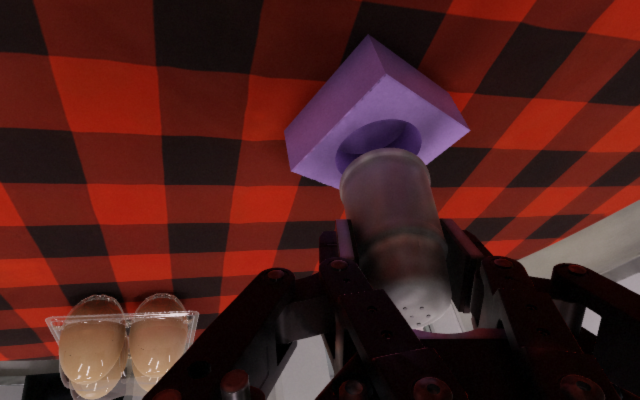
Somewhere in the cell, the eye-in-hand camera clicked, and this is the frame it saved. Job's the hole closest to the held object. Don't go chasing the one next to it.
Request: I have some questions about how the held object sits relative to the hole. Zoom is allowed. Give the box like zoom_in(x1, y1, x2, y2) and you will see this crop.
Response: zoom_in(230, 20, 580, 370)
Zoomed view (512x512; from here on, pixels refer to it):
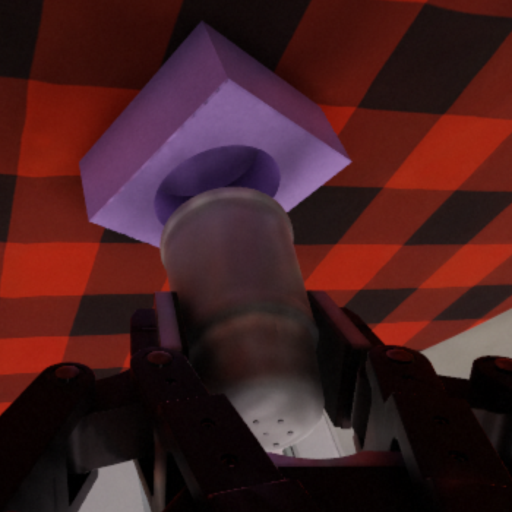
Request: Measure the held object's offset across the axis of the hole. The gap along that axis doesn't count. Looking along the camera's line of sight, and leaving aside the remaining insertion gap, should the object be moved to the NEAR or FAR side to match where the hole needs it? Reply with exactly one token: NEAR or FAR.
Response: NEAR
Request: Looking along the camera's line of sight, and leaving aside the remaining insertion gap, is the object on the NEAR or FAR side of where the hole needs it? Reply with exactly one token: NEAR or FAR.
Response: FAR
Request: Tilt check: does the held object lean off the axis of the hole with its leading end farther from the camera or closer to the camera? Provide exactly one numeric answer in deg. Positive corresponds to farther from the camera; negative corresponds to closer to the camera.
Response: 16
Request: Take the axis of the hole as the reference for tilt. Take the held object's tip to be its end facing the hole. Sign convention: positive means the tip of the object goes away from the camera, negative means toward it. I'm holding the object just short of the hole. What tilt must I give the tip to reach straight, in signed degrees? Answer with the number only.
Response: -16
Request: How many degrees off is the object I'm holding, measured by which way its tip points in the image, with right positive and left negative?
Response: 4°
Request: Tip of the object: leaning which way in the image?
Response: Right
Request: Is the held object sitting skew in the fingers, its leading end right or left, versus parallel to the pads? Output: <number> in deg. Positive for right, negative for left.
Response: 0
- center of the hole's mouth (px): (217, 194)
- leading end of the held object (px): (224, 240)
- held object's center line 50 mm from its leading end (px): (250, 358)
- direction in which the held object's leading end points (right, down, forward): [-0.01, -0.64, 0.76]
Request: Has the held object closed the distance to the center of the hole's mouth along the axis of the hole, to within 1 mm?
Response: no
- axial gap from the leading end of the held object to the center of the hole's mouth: 17 mm
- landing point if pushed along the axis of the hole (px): (212, 204)
